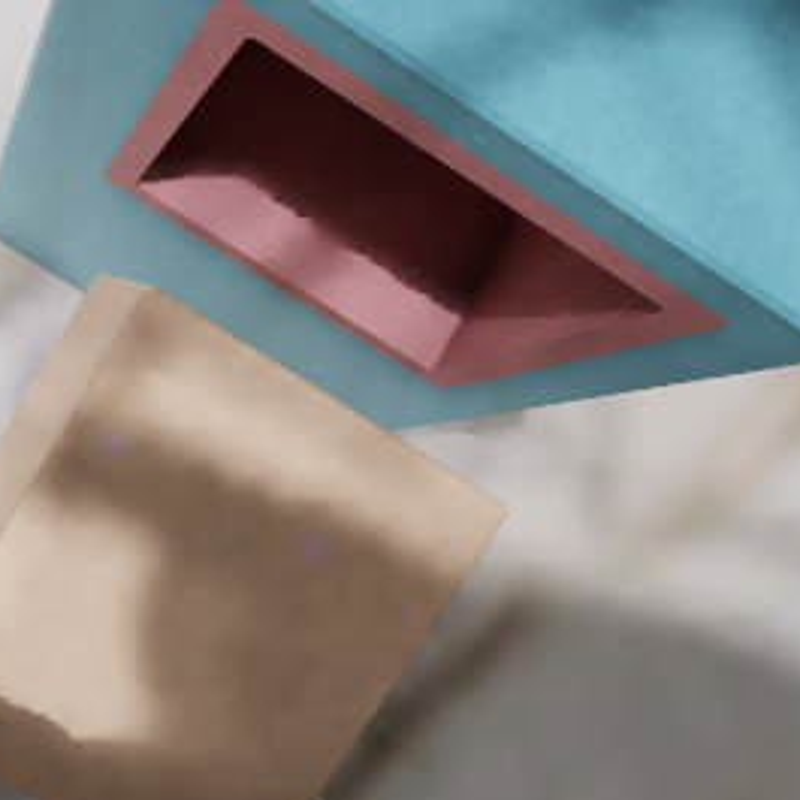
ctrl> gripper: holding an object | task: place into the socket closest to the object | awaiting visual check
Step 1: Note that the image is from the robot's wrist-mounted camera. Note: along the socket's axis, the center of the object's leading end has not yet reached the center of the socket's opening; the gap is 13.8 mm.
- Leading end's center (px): [279, 374]
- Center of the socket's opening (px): [358, 237]
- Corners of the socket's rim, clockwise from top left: [248, 34], [667, 309], [431, 371], [134, 184]
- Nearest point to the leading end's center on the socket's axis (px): [292, 353]
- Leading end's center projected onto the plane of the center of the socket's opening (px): [340, 266]

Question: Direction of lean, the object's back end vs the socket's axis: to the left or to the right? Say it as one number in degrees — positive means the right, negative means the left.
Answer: -2

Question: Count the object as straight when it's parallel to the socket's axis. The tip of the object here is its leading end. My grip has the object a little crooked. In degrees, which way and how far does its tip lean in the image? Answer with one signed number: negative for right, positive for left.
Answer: -2°

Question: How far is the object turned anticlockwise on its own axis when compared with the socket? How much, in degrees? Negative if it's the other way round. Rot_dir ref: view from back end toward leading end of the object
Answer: -3

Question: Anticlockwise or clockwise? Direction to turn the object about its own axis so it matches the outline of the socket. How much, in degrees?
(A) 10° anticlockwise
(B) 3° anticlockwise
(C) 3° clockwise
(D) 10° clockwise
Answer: B

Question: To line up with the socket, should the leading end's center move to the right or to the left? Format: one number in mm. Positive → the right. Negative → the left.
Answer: +0.1

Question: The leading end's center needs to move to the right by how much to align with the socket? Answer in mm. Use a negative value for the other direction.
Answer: +0.1

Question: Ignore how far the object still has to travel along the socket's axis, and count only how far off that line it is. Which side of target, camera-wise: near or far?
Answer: Far.

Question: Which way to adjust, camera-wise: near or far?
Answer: Near.

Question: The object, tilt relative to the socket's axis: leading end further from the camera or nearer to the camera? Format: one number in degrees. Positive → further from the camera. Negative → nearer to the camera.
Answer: -12

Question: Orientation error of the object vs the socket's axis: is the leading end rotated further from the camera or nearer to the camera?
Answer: Nearer

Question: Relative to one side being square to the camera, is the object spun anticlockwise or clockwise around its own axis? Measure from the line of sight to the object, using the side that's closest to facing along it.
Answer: Clockwise
